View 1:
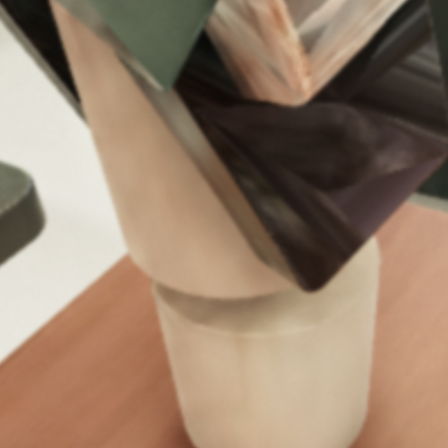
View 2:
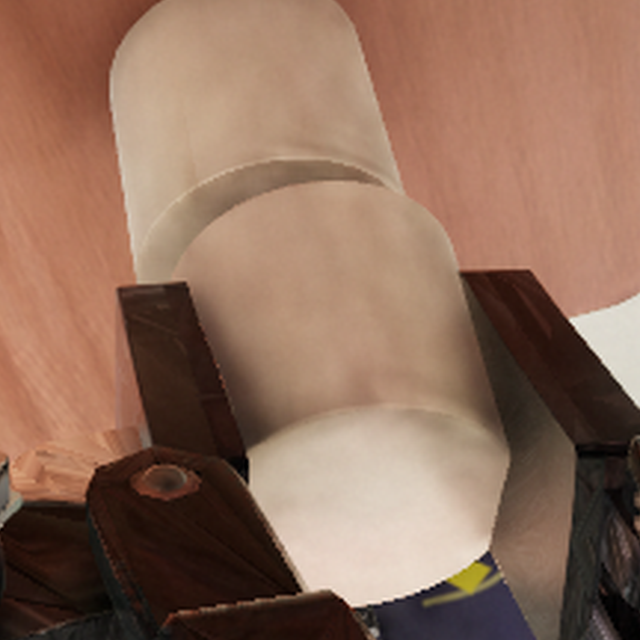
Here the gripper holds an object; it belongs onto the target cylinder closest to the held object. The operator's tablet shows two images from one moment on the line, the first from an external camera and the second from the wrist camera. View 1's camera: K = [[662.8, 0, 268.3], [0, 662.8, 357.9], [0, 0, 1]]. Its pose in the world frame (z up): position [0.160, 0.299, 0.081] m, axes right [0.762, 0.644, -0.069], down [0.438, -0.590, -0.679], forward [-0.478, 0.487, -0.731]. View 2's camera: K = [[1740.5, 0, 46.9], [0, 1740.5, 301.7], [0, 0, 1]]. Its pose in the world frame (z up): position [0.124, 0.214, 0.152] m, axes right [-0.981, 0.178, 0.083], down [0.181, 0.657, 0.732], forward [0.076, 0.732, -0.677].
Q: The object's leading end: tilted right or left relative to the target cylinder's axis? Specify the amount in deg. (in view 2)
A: right, 1 degree
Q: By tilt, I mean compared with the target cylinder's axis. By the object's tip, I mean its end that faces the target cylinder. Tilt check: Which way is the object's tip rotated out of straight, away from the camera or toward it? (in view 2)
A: The tip is rotated 3° away from the camera.
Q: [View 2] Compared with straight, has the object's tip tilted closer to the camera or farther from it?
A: Farther from the camera.
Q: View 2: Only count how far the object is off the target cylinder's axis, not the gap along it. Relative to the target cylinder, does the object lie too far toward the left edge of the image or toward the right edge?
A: It lies too far toward the right edge.
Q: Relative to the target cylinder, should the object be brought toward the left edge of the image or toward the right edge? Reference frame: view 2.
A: It should be brought toward the left edge.
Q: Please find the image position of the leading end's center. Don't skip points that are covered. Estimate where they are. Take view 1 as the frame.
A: (242, 217)
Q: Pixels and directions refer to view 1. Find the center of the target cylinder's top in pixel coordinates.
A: (263, 253)
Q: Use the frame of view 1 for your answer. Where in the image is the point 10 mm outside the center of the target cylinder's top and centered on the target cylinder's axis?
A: (256, 183)
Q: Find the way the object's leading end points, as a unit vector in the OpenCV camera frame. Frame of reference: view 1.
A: [0.09, 0.64, 0.76]
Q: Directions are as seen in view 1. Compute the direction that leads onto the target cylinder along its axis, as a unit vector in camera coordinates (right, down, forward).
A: [0.07, 0.68, 0.73]
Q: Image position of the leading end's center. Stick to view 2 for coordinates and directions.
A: (310, 286)
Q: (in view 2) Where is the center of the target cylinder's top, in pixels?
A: (275, 261)
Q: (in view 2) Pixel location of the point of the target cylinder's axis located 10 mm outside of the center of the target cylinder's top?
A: (292, 334)
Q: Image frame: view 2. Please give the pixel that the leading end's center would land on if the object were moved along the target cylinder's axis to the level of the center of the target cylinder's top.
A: (302, 256)
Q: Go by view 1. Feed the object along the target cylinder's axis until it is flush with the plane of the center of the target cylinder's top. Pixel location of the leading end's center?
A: (245, 245)
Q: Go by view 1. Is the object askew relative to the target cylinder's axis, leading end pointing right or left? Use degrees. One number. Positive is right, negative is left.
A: 1
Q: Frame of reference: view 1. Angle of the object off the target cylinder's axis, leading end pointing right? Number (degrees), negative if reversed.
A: 1
